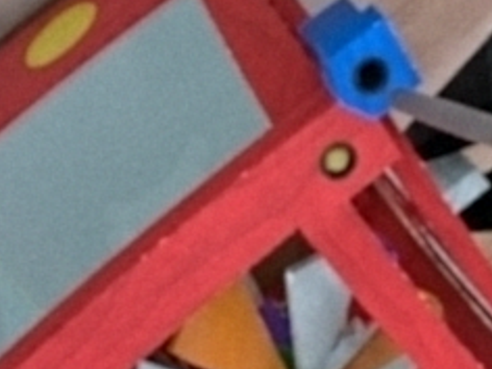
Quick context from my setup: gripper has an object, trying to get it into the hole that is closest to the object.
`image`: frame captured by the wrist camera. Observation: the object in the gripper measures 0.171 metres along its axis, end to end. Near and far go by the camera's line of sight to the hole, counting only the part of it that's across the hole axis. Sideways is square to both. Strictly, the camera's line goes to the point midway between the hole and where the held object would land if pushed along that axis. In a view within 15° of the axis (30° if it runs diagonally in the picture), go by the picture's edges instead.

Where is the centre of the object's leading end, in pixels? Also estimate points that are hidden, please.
(392, 95)
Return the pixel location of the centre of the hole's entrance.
(371, 76)
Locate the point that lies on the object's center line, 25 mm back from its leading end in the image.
(459, 120)
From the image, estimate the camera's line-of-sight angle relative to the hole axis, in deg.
30°
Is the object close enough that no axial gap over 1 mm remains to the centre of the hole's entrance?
No
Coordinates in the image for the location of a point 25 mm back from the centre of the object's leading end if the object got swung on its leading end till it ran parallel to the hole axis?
(447, 156)
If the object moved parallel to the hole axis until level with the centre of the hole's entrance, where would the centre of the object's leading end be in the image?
(383, 84)
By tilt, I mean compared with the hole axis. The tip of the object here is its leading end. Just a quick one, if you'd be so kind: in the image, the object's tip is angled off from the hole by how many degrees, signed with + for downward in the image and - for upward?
+13°
